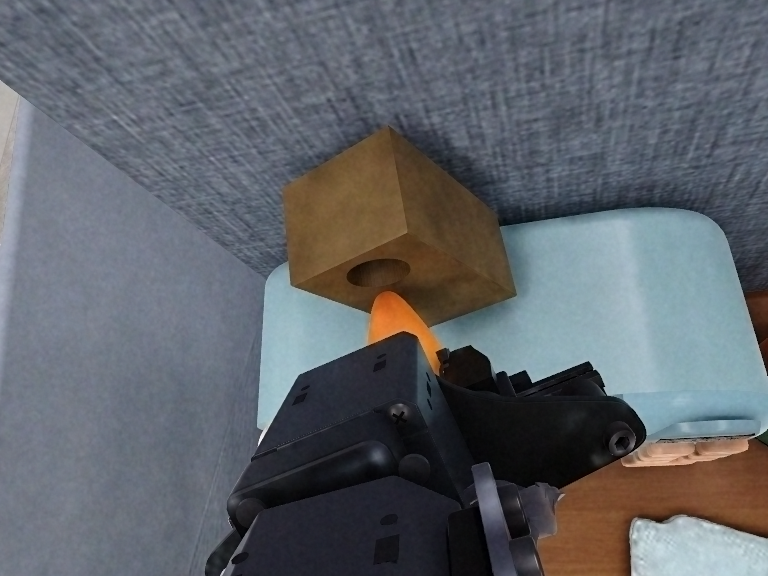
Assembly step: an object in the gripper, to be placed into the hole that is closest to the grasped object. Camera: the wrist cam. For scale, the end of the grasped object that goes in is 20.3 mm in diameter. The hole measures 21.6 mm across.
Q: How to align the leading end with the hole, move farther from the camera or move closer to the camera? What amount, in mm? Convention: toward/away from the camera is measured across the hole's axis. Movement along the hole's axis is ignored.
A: closer, 8.3 mm

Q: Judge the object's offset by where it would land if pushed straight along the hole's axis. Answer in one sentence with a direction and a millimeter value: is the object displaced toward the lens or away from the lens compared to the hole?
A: It is displaced 8.3 mm away from the lens.

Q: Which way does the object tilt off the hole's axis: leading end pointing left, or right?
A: left

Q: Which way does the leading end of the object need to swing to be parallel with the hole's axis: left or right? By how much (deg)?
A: right, 7 degrees

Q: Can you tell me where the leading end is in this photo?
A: (384, 292)

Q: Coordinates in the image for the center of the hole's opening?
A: (378, 273)

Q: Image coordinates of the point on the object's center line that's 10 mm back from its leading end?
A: (392, 318)

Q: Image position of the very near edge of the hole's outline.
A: (376, 259)

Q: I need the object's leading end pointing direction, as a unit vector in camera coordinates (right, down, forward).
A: [-0.26, -0.88, 0.40]

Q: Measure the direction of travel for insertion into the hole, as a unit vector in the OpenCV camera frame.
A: [-0.14, -0.91, 0.39]

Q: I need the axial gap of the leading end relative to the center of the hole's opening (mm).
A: 3.6 mm

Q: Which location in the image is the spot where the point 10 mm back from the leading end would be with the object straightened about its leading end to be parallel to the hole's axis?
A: (388, 319)

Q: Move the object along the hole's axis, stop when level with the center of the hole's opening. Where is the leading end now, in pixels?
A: (382, 283)
